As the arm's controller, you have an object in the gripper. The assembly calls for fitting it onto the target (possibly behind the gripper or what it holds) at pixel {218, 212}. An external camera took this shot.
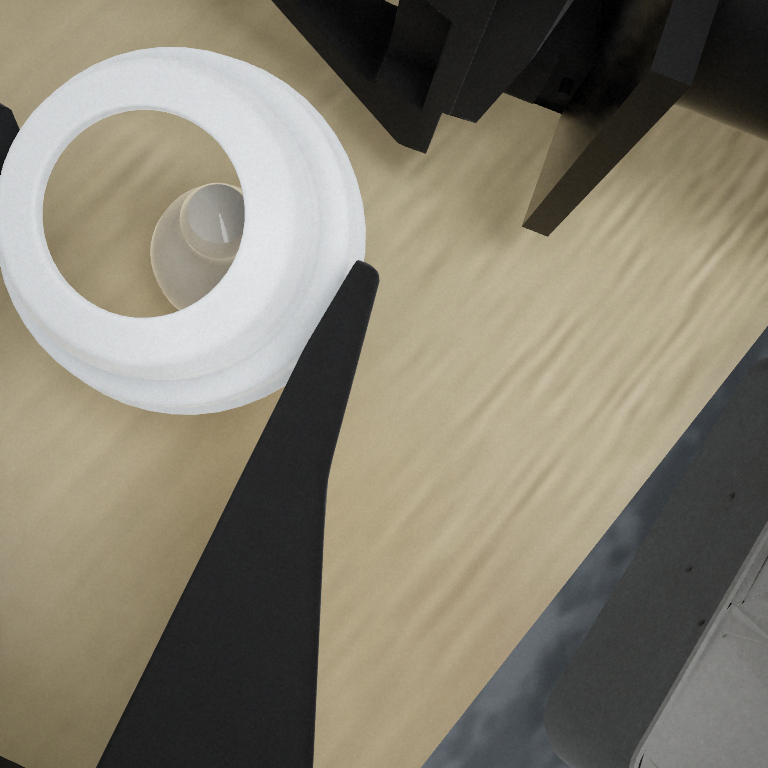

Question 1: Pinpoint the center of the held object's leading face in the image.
(190, 237)
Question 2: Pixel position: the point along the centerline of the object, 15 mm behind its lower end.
(160, 223)
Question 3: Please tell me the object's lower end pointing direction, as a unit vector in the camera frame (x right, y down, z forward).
[0.03, -0.05, 1.00]
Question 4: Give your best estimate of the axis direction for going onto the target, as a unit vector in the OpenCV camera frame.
[-0.17, 0.11, 0.98]
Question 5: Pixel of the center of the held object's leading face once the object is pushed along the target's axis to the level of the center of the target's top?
(192, 249)
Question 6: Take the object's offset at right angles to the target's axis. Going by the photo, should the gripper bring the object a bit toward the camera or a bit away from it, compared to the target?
A bit away from the camera, 5.5 mm.
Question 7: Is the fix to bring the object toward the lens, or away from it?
Away from the lens, 5.5 mm.
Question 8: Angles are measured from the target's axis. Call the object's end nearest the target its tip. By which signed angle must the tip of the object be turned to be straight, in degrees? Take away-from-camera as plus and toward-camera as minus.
-7.8°
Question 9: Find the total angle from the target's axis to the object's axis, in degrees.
14.6°
